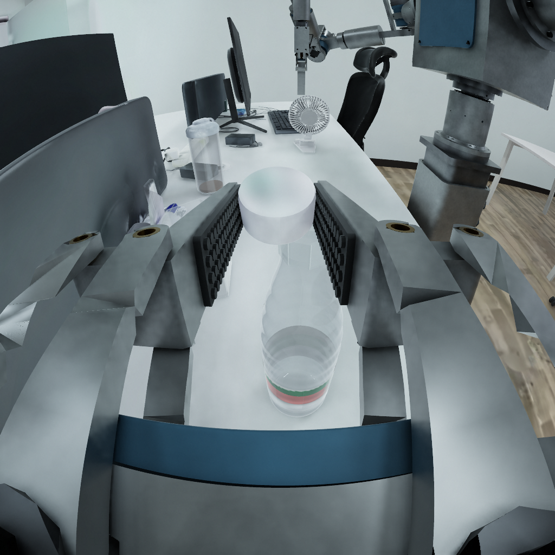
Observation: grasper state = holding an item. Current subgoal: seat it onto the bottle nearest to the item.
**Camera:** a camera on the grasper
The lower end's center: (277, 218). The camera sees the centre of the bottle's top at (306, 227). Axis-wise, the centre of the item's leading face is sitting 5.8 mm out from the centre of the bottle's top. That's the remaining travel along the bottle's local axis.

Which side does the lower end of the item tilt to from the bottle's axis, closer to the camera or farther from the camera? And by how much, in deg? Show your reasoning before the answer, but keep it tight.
If it were straight, the item would be seen about 58° from end-on
It's seen about 42° from end-on
Its back end leans 58 - 42 = 16° closer to the camera, so its lower end points farther from the camera
Answer: 16 degrees farther
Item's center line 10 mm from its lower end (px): (277, 203)
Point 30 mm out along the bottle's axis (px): (308, 170)
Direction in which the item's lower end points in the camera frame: [0.03, 0.50, 0.87]
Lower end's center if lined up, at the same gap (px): (306, 217)
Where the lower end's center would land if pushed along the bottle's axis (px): (278, 228)
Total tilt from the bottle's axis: 16 degrees
